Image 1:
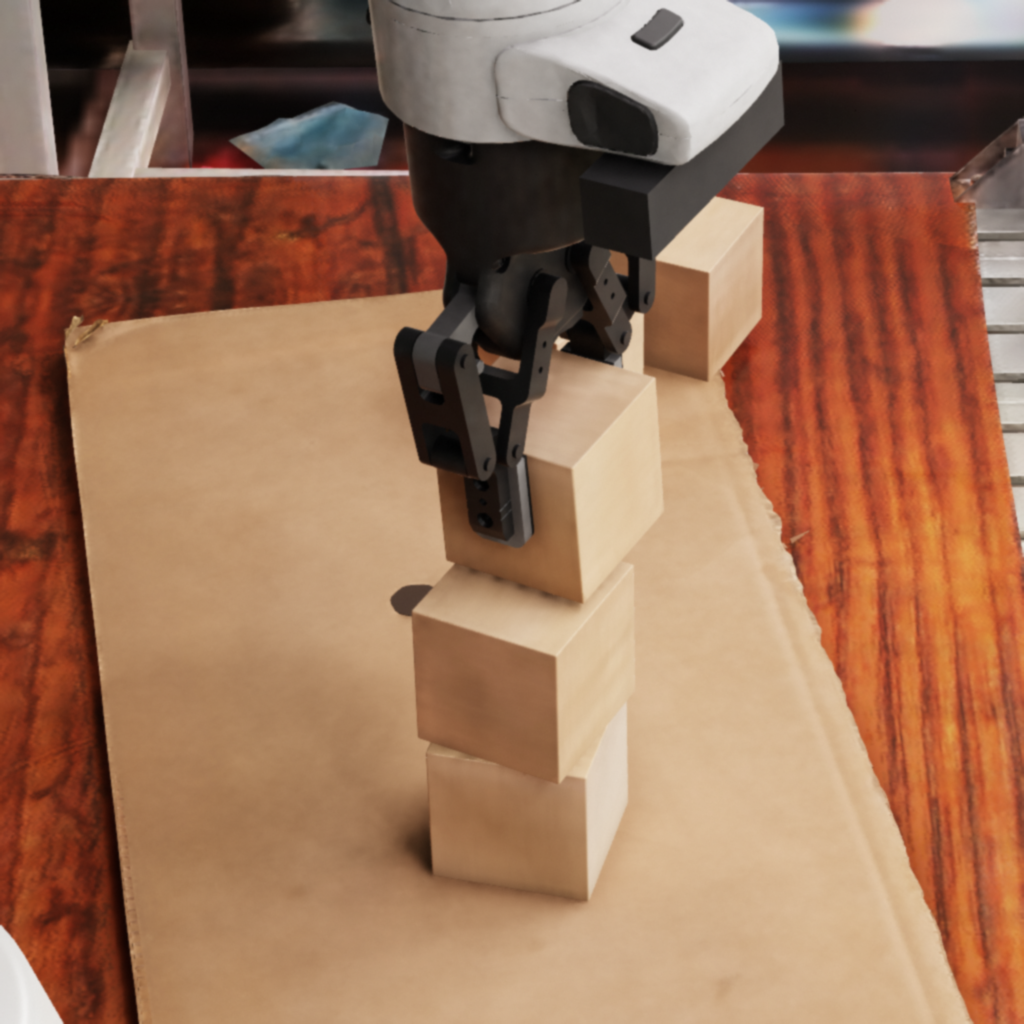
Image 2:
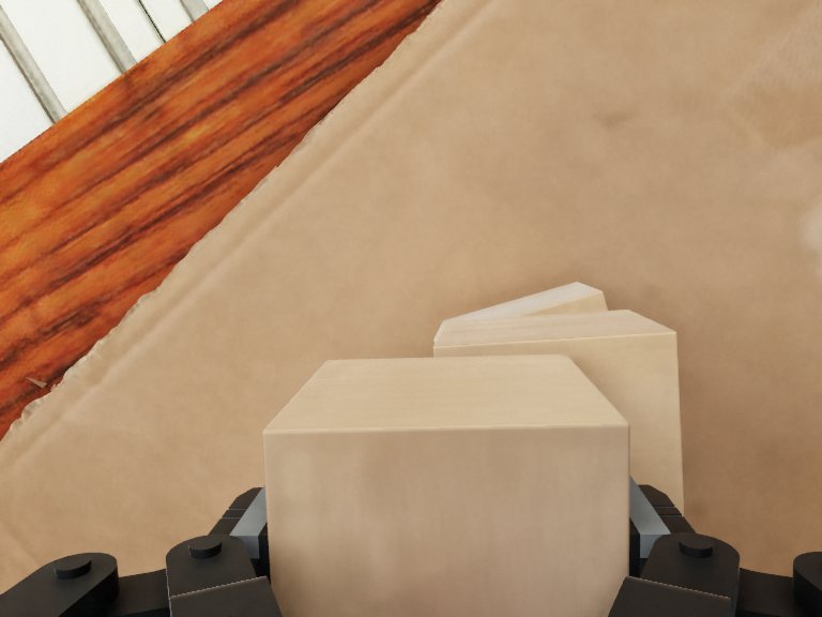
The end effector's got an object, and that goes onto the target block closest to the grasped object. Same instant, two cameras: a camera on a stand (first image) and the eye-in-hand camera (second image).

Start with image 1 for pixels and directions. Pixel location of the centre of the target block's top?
(523, 587)
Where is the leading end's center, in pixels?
(555, 536)
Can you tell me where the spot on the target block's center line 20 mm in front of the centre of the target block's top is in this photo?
(522, 542)
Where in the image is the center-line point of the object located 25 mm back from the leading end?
(550, 481)
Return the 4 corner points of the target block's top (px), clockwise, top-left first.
(491, 521), (635, 564), (556, 657), (409, 611)
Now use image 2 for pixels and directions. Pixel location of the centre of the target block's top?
(559, 454)
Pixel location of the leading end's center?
(448, 469)
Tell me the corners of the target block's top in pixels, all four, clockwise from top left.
(431, 344), (679, 330), (689, 564), (447, 569)
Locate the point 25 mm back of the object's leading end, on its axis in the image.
(448, 509)
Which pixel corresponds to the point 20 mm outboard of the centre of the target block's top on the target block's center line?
(568, 480)
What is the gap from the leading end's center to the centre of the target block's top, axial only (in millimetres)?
3.8
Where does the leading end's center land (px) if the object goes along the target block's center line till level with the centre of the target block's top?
(449, 464)
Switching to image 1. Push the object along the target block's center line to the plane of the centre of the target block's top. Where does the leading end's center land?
(555, 544)
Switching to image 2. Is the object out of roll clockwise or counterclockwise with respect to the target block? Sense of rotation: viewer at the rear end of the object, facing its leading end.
Clockwise
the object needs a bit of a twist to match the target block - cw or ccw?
ccw
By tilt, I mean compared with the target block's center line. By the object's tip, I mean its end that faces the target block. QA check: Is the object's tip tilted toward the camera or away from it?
The tip is tilted 2° toward the camera.
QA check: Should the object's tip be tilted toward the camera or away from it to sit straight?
The tip should be tilted 2° away from the camera.
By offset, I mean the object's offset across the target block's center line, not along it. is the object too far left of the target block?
yes
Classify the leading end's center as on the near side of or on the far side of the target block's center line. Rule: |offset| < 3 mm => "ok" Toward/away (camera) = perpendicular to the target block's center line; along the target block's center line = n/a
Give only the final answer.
ok
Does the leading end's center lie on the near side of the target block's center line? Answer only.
No
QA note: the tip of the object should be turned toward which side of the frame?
Right
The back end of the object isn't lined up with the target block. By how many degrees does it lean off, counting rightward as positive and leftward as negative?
+3°
